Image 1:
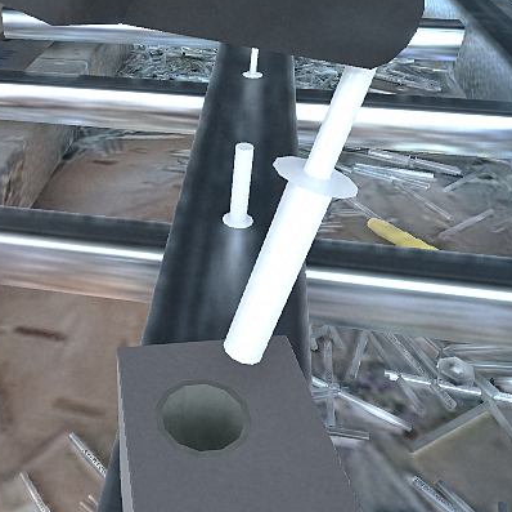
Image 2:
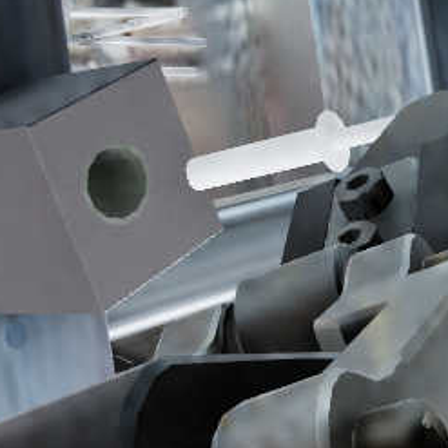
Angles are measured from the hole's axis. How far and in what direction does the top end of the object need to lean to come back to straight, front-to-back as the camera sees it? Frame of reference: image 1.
6° toward the camera
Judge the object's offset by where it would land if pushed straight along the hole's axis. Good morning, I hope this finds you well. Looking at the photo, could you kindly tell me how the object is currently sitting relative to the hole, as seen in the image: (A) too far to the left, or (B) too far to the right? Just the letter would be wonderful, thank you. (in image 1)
B
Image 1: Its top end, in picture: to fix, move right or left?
left
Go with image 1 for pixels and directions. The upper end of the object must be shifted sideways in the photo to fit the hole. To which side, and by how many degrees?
Left, 13°
